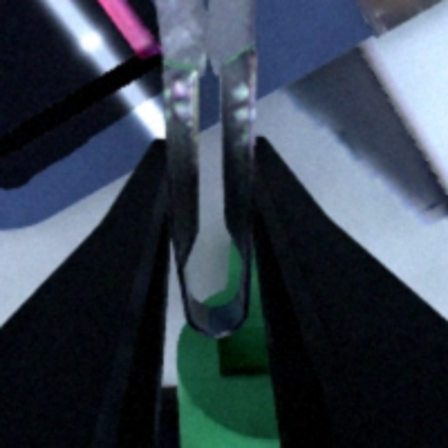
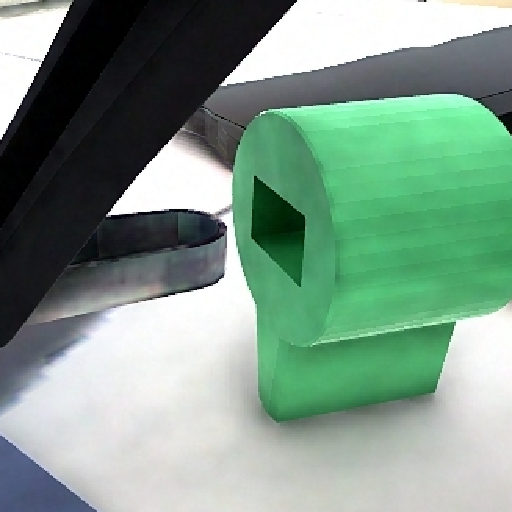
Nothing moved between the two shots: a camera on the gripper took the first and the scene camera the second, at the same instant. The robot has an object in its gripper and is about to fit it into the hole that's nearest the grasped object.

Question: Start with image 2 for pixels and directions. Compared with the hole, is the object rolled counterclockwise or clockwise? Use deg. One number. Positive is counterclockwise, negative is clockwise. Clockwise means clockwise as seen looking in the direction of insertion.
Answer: 0.3
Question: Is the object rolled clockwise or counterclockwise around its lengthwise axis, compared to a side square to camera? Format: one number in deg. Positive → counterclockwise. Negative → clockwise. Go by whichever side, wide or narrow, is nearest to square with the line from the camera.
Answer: -27.2
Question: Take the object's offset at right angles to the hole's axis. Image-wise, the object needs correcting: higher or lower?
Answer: Higher
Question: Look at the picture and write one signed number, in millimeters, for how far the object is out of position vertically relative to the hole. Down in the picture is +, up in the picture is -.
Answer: +1.2 mm
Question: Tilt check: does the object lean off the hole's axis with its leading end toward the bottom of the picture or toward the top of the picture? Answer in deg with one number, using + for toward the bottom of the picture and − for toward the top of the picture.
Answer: -0.3
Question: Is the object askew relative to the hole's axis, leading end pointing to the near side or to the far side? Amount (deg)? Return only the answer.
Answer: 0.1° to the far side
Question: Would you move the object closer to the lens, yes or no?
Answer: No
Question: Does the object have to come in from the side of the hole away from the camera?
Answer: No
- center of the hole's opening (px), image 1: [259, 349]
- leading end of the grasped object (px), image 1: [216, 324]
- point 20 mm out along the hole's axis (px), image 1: [260, 292]
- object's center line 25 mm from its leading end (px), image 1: [214, 243]
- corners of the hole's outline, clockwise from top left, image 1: [216, 328], [295, 325], [306, 373], [219, 376]
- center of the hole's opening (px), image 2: [276, 228]
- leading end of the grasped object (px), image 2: [223, 241]
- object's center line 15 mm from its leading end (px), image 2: [138, 253]
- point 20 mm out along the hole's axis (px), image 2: [175, 241]
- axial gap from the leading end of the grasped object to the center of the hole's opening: 15.3 mm
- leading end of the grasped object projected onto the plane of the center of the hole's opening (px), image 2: [306, 230]
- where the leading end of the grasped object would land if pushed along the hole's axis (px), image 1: [217, 368]
